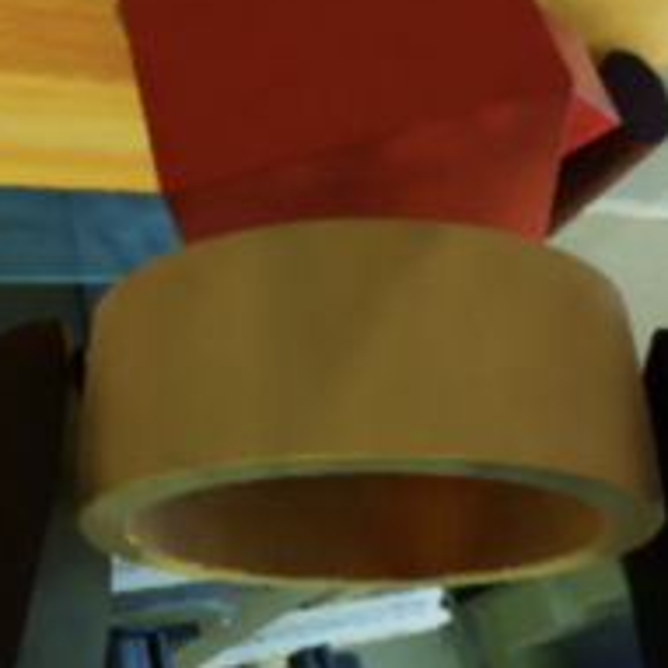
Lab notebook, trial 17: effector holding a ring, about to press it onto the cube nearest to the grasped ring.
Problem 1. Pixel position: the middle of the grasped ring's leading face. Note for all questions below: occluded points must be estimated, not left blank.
(355, 333)
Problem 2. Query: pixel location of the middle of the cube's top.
(378, 231)
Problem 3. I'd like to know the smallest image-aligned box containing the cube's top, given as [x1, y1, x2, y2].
[157, 80, 582, 346]
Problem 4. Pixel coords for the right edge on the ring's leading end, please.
(626, 315)
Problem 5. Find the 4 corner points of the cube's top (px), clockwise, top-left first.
(157, 197), (582, 80), (545, 256), (221, 346)
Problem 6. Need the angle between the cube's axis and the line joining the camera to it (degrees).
66°
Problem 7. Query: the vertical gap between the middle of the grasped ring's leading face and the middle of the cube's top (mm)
5 mm
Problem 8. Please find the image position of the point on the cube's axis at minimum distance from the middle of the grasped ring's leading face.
(400, 295)
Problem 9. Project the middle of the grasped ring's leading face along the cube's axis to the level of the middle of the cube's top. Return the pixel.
(335, 270)
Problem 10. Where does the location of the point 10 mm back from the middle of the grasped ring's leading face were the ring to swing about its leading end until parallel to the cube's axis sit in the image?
(394, 461)
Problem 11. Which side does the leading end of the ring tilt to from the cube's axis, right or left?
right
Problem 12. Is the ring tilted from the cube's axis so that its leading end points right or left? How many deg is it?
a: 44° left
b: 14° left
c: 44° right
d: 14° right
d
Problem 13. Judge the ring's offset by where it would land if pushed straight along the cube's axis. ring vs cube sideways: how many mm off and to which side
4 mm, left
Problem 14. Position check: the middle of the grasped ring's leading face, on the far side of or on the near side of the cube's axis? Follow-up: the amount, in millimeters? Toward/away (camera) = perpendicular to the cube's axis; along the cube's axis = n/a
far side, 5 mm
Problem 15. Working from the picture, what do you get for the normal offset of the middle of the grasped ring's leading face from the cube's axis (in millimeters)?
6 mm
